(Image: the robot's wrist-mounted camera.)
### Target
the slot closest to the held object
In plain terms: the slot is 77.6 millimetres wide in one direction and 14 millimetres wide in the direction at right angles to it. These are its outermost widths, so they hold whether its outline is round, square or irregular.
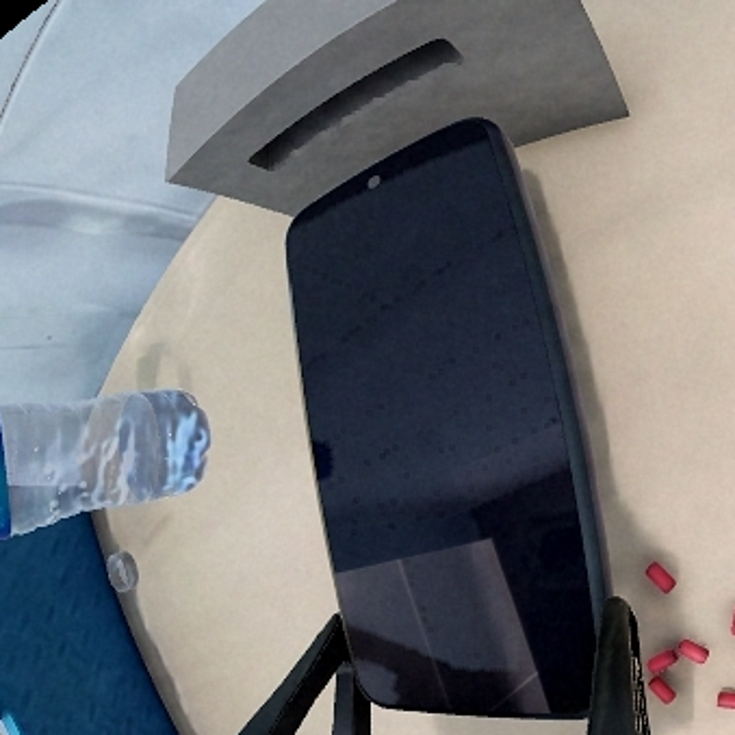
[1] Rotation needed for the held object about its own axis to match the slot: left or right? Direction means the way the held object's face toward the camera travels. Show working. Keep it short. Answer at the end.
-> Across its leading end, its midline runs from (303, 219) to (483, 122)
Matched to the slot, that would run from (305, 220) to (482, 120)
So it's rolled about 2° right
Final answer: left
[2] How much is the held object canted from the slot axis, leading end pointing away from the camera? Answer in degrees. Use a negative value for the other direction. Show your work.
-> If it were straight, the held object would be seen about 54° from end-on
It's seen about 49° from end-on
Its rear end leans 54 - 49 = 5° towards the camera, so its leading end points away from the camera
Final answer: 5
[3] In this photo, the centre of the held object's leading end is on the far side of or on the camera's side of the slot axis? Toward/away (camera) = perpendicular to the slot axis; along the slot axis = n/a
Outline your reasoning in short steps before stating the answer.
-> Leading end at (384, 170), slot at (344, 108)
Gap along the axis ≈ 22.3 mm
Pushed straight in, it lands at (376, 121)
Its miss has a component of 18.1 px away from the camera
Scale that way ≈ 1.91 px/mm
Offset = 18.1 / 1.91 = 9.5 mm
Final answer: far side
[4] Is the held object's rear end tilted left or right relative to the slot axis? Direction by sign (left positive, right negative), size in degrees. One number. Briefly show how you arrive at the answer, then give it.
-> Leading end at (384, 170)
50 mm back along its center line: (407, 305)
If it were straight, that would be at (405, 312)
The difference has a component of 2.4 px right
At about 3.71 px/mm, that's 2.4 / 3.71 = 0.6 mm
Its rear end leans asin(0.6 / 50) = 1° that way, so its leading end points left
Final answer: -1
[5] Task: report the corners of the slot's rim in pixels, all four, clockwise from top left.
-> (244, 161), (443, 35), (468, 61), (274, 172)
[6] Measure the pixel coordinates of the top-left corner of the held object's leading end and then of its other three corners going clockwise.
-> (290, 214), (473, 110), (493, 133), (316, 225)
